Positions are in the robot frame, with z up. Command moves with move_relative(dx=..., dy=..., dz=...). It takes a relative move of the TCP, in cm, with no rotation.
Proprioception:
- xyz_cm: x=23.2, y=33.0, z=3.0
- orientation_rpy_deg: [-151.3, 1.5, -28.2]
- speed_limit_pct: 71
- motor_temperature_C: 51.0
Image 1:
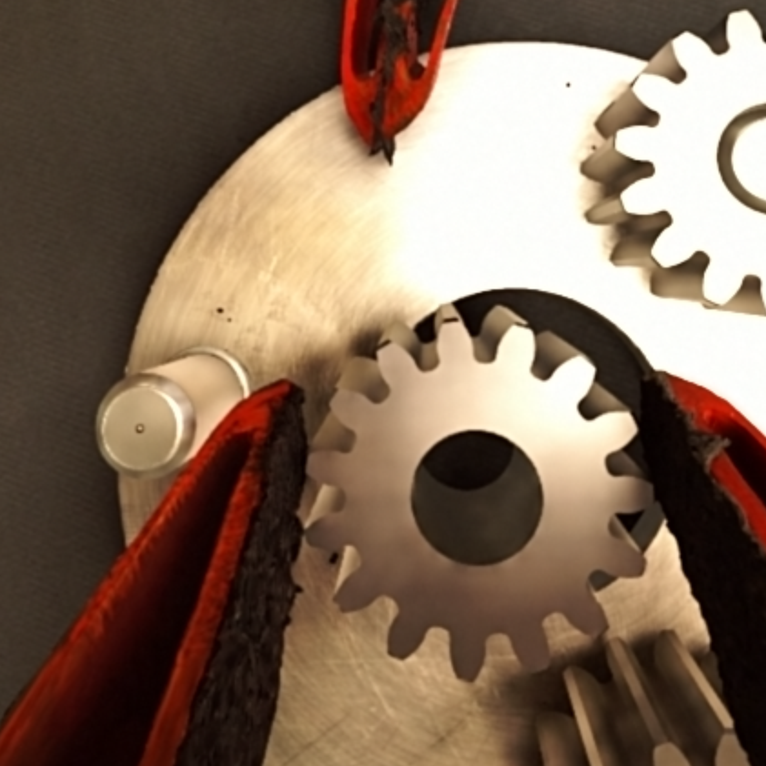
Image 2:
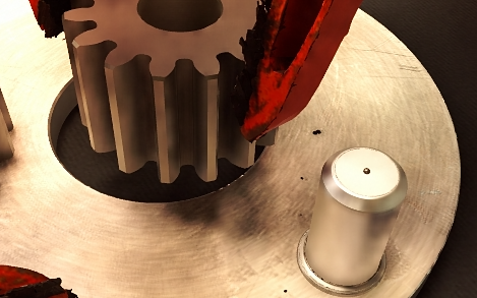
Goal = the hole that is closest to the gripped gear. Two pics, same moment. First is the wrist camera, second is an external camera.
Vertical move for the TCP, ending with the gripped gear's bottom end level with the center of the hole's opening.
move_relative(dx=0.0, dy=0.0, dz=-0.8)
